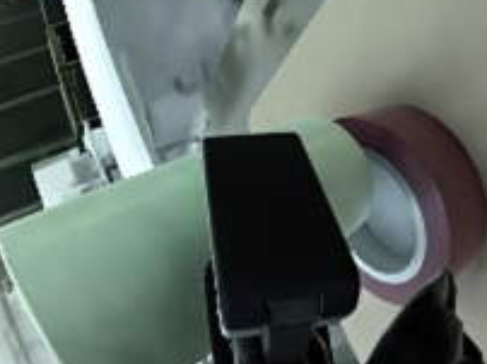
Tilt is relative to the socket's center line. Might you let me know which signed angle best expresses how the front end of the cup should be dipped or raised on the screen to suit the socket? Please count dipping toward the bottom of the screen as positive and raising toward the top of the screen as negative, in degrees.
+6°
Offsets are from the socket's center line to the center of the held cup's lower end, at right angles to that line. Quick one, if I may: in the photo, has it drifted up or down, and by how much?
Up, 32 mm
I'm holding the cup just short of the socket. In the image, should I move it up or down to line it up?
down
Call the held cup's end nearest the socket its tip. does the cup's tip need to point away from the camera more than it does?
no
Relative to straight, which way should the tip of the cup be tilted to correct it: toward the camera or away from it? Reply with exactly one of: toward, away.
toward
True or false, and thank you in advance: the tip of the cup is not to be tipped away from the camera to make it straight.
True
